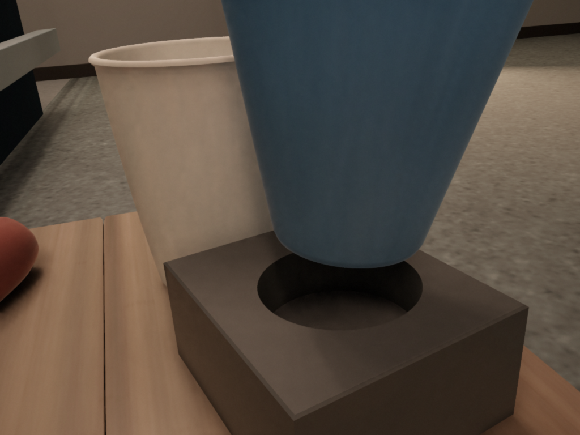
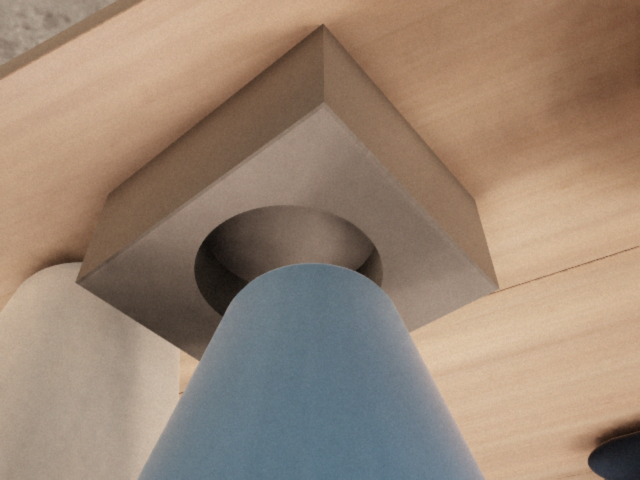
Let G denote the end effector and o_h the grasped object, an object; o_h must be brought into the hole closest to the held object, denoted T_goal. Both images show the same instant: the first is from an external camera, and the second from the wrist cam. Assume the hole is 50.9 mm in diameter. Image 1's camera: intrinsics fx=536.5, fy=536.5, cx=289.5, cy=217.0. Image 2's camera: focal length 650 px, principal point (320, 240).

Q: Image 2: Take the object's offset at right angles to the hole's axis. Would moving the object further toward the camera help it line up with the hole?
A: No

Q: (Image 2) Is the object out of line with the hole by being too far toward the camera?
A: Yes

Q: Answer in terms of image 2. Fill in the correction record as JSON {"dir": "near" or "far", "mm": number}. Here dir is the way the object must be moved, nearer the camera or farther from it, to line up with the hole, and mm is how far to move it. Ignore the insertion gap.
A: {"dir": "far", "mm": 3.5}

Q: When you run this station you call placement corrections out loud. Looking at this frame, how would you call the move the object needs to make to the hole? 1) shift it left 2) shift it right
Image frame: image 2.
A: 1

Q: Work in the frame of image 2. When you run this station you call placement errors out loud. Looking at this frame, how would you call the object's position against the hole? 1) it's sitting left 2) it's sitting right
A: 2

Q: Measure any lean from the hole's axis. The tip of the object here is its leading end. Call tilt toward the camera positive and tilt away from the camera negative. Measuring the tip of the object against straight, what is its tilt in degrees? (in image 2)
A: -5°

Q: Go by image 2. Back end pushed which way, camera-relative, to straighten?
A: Away from the camera.
